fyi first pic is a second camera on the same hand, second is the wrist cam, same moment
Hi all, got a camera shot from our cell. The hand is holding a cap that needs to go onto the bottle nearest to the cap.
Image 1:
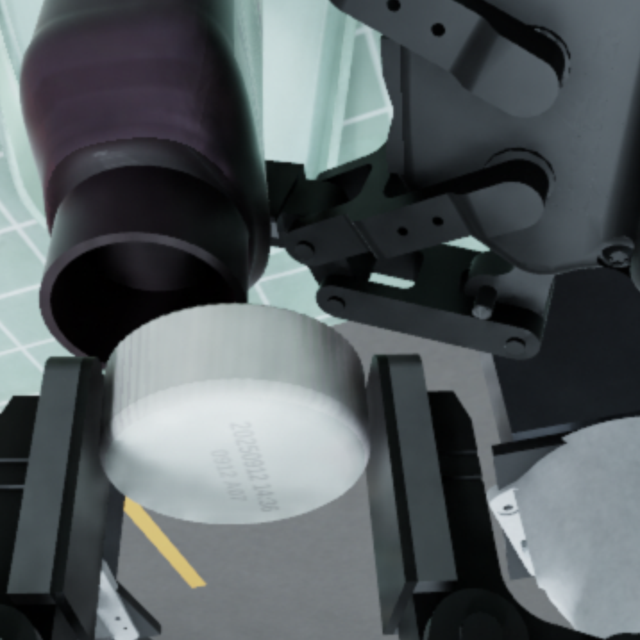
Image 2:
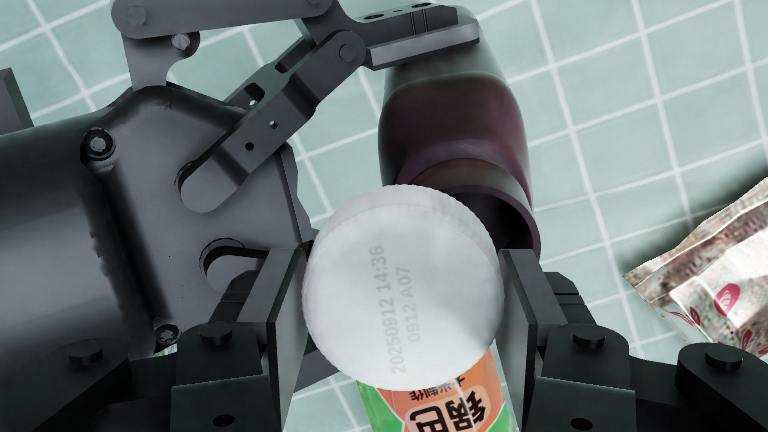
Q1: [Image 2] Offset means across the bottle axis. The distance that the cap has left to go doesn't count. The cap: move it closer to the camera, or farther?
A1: Farther

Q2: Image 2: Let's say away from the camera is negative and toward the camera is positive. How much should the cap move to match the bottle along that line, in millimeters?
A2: -3.7 mm

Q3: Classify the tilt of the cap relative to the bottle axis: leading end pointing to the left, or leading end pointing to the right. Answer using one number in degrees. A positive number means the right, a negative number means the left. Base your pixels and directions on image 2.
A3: 0

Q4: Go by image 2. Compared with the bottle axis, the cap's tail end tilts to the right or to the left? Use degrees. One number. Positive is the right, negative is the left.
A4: 0

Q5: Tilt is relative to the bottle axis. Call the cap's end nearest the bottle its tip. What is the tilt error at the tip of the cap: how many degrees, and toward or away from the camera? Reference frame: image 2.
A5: 6° away from the camera
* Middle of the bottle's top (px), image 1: (145, 313)
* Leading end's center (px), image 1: (236, 384)
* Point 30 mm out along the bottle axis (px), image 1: (129, 458)
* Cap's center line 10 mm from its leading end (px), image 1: (236, 436)
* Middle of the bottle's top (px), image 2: (467, 252)
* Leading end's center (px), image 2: (403, 274)
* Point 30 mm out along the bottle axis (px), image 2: (480, 322)
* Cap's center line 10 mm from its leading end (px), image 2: (402, 294)
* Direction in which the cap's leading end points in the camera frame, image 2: [0.03, -0.33, 0.94]
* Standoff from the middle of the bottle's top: 14.3 mm
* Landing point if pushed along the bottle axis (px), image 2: (402, 244)
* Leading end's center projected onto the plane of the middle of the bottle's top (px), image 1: (236, 321)

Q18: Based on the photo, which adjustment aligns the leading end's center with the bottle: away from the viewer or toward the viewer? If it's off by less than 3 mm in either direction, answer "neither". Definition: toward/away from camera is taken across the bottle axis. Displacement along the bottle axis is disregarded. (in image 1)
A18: neither

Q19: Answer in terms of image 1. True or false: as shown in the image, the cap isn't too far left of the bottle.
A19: True
